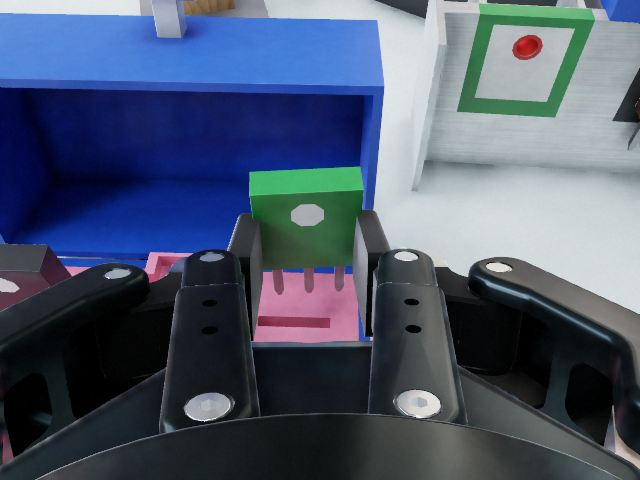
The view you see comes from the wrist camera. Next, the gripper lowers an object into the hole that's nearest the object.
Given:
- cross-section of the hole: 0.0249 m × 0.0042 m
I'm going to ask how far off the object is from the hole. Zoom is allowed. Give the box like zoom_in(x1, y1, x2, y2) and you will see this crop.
zoom_in(180, 160, 410, 390)
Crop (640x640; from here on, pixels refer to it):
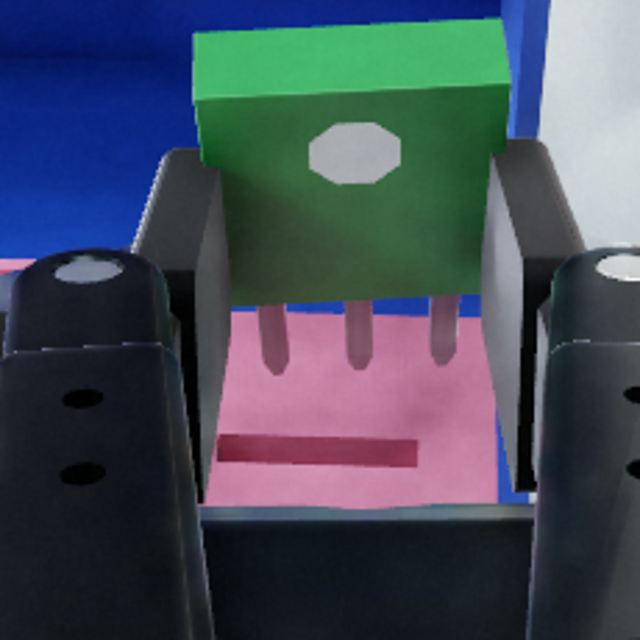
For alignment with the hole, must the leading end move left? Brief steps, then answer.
Leading end at [360, 367], hole at [318, 450]
Gap along the axis ≈ 8.0 mm
Pushed straight in, it lands at [360, 402]
Its miss has a component of 44.7 px right
Scale that way ≈ 8.04 px/mm
Offset = 44.7 / 8.04 = 5.6 mm
=> Yes
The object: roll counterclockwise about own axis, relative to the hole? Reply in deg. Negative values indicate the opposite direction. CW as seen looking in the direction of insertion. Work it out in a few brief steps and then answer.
Across its leading end, its midline runs from [270, 372] to [448, 362]
Matched to the hole, that would run from [271, 365] to [448, 369]
So it's rolled about 6° counterclockwise
=> +6
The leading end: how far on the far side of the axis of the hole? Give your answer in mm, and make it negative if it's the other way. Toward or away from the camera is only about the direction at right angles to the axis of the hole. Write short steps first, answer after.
Leading end at [360, 367], hole at [318, 450]
Gap along the axis ≈ 8.0 mm
Pushed straight in, it lands at [360, 402]
Its miss has a component of 46.6 px away from the camera
Scale that way ≈ 6.95 px/mm
Offset = 46.6 / 6.95 = 6.7 mm
=> +6.7
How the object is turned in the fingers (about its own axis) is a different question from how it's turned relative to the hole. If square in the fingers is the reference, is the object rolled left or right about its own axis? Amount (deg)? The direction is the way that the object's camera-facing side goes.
Right, 3°
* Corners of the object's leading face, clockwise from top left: [270, 365], [447, 356], [449, 368], [271, 378]
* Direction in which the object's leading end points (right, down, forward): [0.00, 0.62, 0.78]
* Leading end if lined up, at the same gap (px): [315, 416]
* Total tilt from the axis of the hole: 0°
